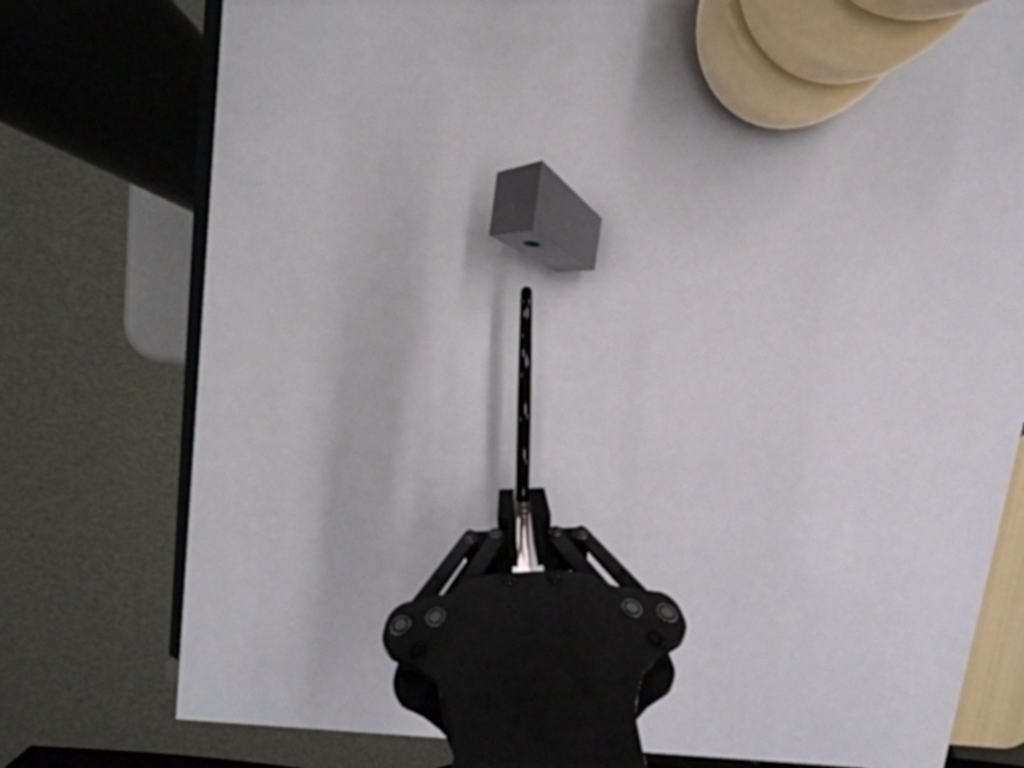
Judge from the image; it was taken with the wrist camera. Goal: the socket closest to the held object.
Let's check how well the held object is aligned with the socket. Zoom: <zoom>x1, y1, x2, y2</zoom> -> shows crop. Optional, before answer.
<zoom>480, 230, 600, 350</zoom>
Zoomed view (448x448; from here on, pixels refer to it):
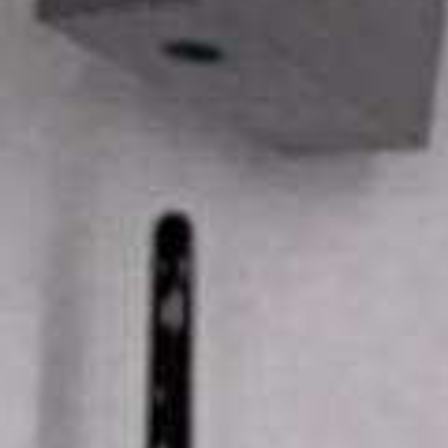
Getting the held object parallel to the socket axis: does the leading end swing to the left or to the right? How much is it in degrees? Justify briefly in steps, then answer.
Leading end at (173, 210)
20 mm back along its center line: (170, 376)
If it were straight, that would be at (151, 374)
The difference has a component of 19.5 px to the right
At about 8.14 px/mm, that's 19.5 / 8.14 = 2.4 mm
Its back end leans asin(2.4 / 20) = 7° that way, so its leading end points to the left
Answer: 7 degrees right
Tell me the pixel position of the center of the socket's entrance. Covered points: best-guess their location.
(193, 52)
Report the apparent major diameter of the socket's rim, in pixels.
59
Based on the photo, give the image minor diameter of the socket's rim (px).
19
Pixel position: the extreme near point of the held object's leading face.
(174, 206)
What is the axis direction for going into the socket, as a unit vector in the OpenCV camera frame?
[0.13, -0.99, -0.07]
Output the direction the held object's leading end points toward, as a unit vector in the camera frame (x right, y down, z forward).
[0.01, -1.00, -0.09]
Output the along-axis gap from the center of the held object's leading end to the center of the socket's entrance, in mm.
18.8
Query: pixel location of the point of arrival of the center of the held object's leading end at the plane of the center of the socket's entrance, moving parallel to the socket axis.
(194, 53)
